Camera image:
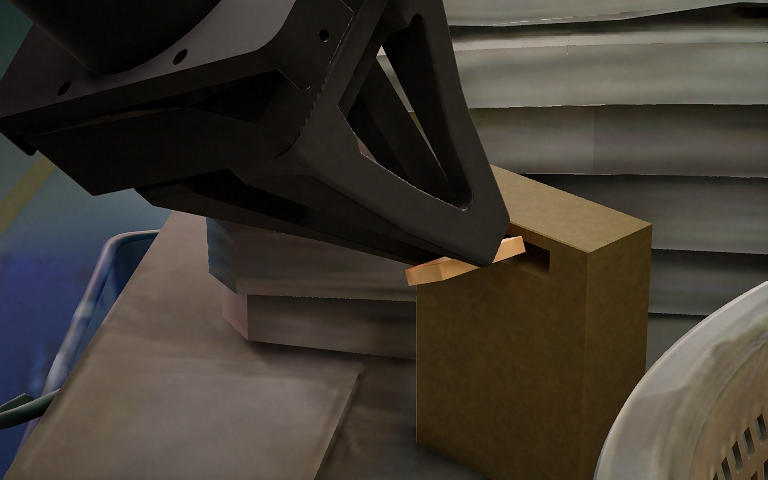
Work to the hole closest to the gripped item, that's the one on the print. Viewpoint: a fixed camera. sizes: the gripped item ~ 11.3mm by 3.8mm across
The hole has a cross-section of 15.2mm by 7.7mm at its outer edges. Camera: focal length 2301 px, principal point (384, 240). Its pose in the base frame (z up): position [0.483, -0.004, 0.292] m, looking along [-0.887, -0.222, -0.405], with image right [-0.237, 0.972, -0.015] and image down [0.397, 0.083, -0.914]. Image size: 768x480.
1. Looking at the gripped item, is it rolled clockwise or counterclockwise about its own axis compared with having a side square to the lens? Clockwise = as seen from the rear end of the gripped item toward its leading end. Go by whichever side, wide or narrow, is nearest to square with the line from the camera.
Clockwise
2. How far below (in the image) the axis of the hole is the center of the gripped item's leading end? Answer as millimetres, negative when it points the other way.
-3.9
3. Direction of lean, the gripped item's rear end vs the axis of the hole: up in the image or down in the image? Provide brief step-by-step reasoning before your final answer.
Leading end at (506, 246)
20 mm back along its center line: (448, 266)
If it were straight, that would be at (447, 272)
The difference has a component of 5.0 px up in the image
At about 4.36 px/mm, that's 5.0 / 4.36 = 1.1 mm
Its rear end leans asin(1.1 / 20) = 3° that way, so its leading end points down in the image
Answer: Up
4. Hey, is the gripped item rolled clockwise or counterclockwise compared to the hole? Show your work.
Across its leading end, its midline runs from (504, 238) to (508, 254)
Matched to the hole, that would run from (507, 239) to (505, 254)
So it's rolled about 25° counterclockwise
Answer: Counterclockwise
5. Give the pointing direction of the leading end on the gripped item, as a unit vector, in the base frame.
[-0.86, 0.51, -0.08]
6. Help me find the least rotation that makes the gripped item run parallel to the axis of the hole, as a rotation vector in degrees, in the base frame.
[2, 4, -1]
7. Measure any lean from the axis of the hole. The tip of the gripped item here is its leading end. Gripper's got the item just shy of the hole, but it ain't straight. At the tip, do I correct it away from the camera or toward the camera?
Toward
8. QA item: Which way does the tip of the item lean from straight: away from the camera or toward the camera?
The tip leans 3° away from the camera.
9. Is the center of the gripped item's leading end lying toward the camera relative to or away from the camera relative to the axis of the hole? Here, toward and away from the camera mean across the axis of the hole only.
Away
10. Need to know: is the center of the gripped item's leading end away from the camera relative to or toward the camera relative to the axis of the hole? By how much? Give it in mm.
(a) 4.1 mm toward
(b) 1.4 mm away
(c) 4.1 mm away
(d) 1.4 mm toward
b
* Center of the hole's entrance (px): (525, 256)
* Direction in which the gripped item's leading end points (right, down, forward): [0.70, -0.22, 0.68]
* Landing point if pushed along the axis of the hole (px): (515, 243)
